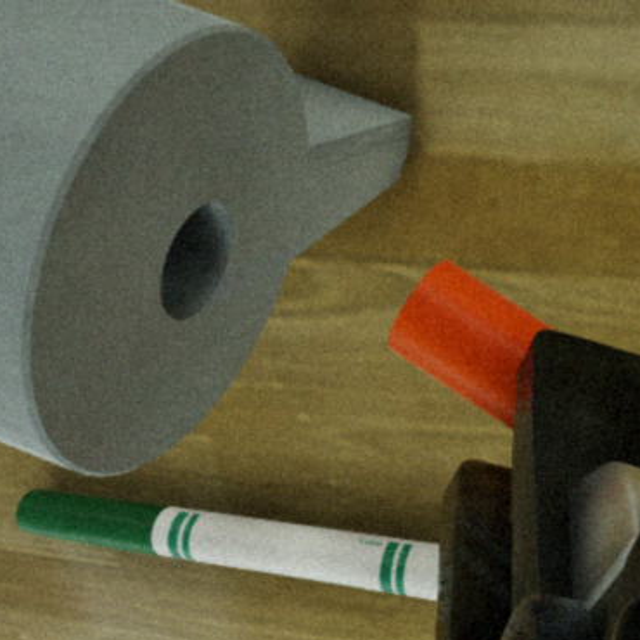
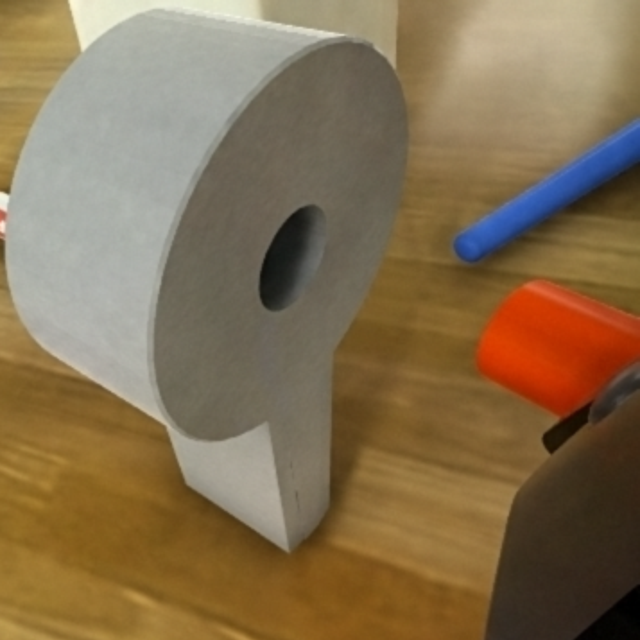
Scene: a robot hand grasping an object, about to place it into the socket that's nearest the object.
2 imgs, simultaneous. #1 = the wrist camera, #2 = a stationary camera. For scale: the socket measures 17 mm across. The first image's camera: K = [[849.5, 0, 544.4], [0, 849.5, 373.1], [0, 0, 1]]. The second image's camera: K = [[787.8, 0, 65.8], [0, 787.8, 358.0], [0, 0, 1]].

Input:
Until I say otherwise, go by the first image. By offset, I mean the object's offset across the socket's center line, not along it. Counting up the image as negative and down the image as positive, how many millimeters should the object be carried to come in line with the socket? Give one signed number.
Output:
+5.3 mm
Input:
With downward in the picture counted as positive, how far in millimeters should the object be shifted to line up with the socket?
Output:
+5.3 mm
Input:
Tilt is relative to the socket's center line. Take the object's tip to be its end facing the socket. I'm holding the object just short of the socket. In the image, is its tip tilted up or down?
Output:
Up
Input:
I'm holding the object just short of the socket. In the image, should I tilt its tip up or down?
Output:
Down
